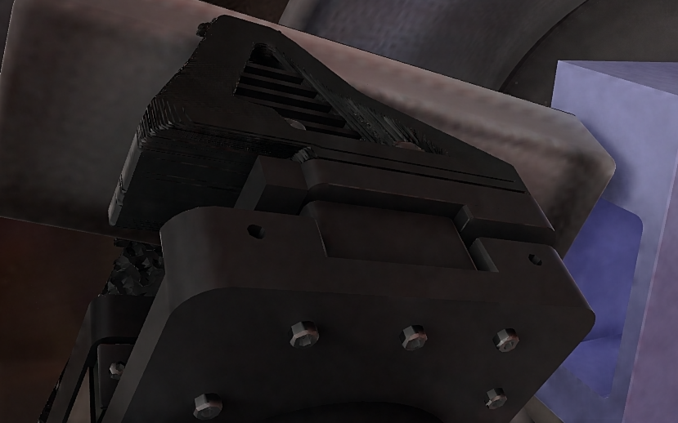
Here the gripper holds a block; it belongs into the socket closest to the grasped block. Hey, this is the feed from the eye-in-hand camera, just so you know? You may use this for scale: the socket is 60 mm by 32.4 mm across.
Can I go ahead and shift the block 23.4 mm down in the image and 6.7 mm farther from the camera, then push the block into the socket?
No. Tilt the block's rear end 17 degrees down in the image and 3 degrees closer to the camera, pivoting on its leading end. Turn it 15 degrees counterclockwise, as seen from its rear end. Then make that move, and push it straight in.
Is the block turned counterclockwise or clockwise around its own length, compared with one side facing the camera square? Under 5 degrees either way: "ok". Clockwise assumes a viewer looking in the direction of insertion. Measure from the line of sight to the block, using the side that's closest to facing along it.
Clockwise
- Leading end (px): (558, 216)
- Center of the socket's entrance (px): (589, 290)
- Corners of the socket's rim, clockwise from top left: (571, 182), (644, 219), (608, 403), (543, 350)
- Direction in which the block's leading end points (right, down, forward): [0.90, 0.23, 0.38]
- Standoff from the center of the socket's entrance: 12.9 mm
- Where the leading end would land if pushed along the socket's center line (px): (591, 213)
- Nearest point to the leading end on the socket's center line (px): (557, 296)
